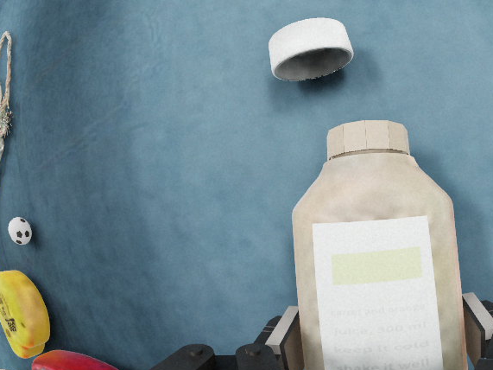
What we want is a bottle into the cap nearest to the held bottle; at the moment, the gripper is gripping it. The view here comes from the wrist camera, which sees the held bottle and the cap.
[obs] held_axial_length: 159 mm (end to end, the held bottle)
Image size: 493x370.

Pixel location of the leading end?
[366, 134]
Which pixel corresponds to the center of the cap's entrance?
[313, 65]
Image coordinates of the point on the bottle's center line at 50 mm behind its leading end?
[375, 248]
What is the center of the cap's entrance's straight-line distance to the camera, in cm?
16.5 cm
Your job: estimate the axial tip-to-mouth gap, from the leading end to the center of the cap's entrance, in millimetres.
41 mm
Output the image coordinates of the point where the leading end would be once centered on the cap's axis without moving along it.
[333, 145]
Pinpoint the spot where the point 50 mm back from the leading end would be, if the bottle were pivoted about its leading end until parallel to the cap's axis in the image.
[399, 241]
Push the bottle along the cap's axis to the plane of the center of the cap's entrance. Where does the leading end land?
[343, 51]
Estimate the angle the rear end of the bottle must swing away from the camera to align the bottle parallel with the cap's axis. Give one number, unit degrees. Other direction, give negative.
11.1
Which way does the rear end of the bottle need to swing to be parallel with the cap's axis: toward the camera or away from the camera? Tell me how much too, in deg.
away, 11.1 degrees
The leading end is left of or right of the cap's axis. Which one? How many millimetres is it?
right, 16 mm
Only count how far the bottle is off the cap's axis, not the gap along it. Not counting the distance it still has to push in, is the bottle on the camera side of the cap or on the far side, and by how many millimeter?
On the camera side, 8 mm.
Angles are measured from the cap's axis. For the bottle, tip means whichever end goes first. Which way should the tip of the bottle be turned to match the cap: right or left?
Left
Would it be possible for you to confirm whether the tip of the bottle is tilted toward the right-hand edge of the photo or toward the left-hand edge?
It is tilted toward the right-hand edge.
